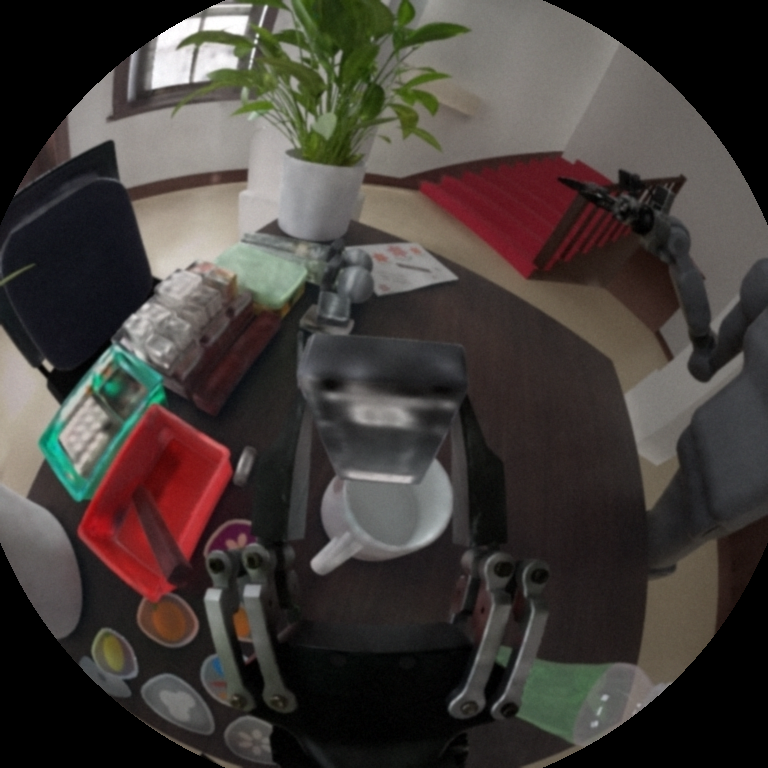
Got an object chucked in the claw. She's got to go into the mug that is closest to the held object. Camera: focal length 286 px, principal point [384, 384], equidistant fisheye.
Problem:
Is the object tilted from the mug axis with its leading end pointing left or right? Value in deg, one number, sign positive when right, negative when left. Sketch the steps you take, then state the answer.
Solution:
Leading end at [380, 471]
50 mm back along its center line: [381, 440]
If it were straight, that would be at [408, 442]
The difference has a component of 26.1 px left
At about 1.93 px/mm, that's 26.1 / 1.93 = 13.5 mm
Its rear end leans asin(13.5 / 50) = 16° that way, so its leading end points right
Answer: 16

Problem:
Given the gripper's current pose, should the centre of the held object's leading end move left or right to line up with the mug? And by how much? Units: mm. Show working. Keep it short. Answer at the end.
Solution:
Leading end at [380, 471], mug at [402, 493]
Gap along the axis ≈ 15.4 mm
Pushed straight in, it lands at [374, 477]
Its miss has a component of 27.6 px left
Scale that way ≈ 1.37 px/mm
Offset = 27.6 / 1.37 = 20.1 mm
Answer: right, 20.1 mm

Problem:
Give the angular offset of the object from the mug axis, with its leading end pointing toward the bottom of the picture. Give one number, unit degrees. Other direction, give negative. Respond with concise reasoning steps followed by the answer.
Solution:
Leading end at [380, 471]
50 mm back along its center line: [381, 440]
If it were straight, that would be at [408, 442]
The difference has a component of 0.8 px toward the top of the picture
At about 1.85 px/mm, that's 0.8 / 1.85 = 0.4 mm
Its rear end leans asin(0.4 / 50) = 0° that way
Answer: 0

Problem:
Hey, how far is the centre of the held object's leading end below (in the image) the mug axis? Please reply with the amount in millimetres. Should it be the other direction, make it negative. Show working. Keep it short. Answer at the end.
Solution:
Leading end at [380, 471], mug at [402, 493]
Gap along the axis ≈ 15.4 mm
Pushed straight in, it lands at [374, 477]
Its miss has a component of 14.3 px toward the top of the picture
Scale that way ≈ 1.36 px/mm
Offset = 14.3 / 1.36 = 10.5 mm
Answer: -10.5

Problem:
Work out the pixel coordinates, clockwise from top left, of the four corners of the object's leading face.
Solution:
[342, 454], [421, 461], [420, 487], [338, 479]

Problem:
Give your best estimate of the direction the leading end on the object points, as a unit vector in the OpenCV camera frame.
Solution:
[-0.02, 0.58, 0.82]

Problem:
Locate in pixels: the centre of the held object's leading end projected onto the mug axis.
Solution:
[410, 488]

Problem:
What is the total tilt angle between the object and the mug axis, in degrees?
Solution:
16 deg
